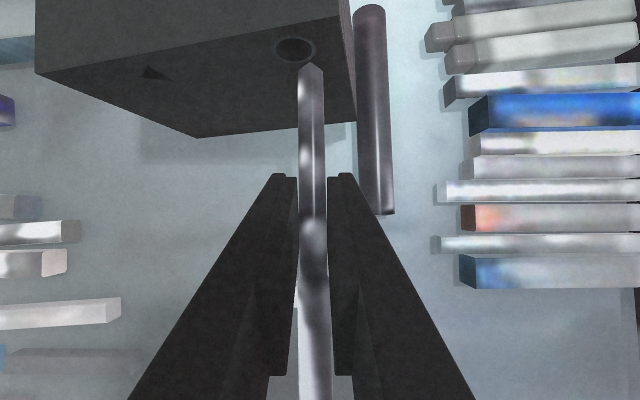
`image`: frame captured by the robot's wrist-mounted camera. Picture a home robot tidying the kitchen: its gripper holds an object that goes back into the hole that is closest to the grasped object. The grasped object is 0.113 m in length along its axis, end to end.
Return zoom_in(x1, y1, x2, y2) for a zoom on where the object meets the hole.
zoom_in(260, 0, 400, 140)
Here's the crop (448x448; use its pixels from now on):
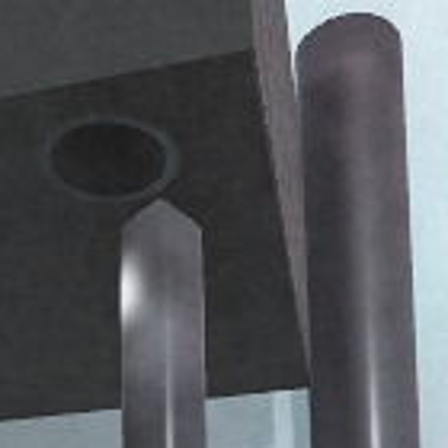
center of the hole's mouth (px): (108,161)
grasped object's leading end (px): (160,201)
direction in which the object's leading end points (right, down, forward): [-0.02, -1.00, 0.05]
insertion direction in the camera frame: [-0.04, -1.00, 0.05]
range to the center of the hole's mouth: 9.2 cm
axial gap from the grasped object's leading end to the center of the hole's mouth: 4 mm
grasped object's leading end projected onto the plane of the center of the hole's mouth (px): (159,164)
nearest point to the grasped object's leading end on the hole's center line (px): (110,199)
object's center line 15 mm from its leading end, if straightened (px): (166,351)
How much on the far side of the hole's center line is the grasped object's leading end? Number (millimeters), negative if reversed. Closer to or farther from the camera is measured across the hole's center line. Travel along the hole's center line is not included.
+1
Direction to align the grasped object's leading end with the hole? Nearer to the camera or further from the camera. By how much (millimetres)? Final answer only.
1 mm nearer
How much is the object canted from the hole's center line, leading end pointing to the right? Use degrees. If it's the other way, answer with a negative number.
+1
